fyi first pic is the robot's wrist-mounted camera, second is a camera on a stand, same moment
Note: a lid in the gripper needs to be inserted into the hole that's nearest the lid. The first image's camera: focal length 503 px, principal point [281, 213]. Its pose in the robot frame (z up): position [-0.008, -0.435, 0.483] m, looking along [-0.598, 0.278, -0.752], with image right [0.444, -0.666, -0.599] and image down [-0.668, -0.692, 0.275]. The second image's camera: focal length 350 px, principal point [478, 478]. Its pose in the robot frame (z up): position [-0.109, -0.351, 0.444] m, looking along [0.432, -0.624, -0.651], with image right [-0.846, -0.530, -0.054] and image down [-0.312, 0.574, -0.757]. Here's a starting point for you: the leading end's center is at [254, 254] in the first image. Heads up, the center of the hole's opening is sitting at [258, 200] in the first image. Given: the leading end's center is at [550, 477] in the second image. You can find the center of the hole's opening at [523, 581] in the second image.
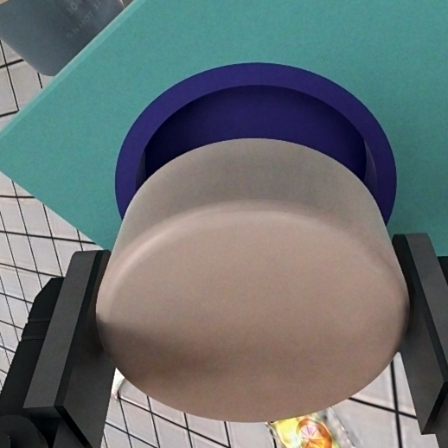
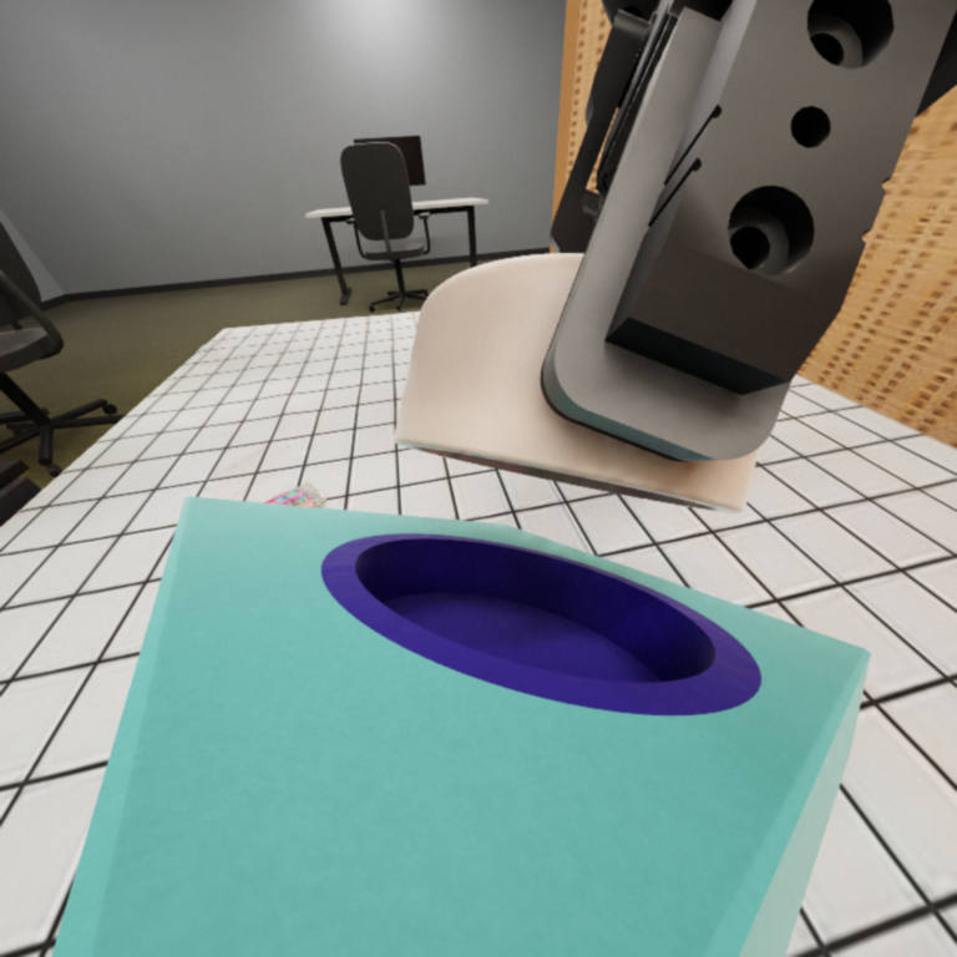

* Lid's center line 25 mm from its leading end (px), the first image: [255, 333]
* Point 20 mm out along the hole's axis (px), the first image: [259, 244]
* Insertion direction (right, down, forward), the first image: [-0.06, -0.57, 0.82]
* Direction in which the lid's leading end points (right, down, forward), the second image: [-0.21, 0.98, 0.02]
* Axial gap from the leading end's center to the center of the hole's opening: 22 mm
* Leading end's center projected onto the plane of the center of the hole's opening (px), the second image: [529, 584]
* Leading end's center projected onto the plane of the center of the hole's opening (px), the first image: [253, 204]
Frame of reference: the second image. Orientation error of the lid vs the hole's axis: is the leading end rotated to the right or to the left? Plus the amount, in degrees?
Left, 1°
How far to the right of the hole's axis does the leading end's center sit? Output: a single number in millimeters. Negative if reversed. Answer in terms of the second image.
1
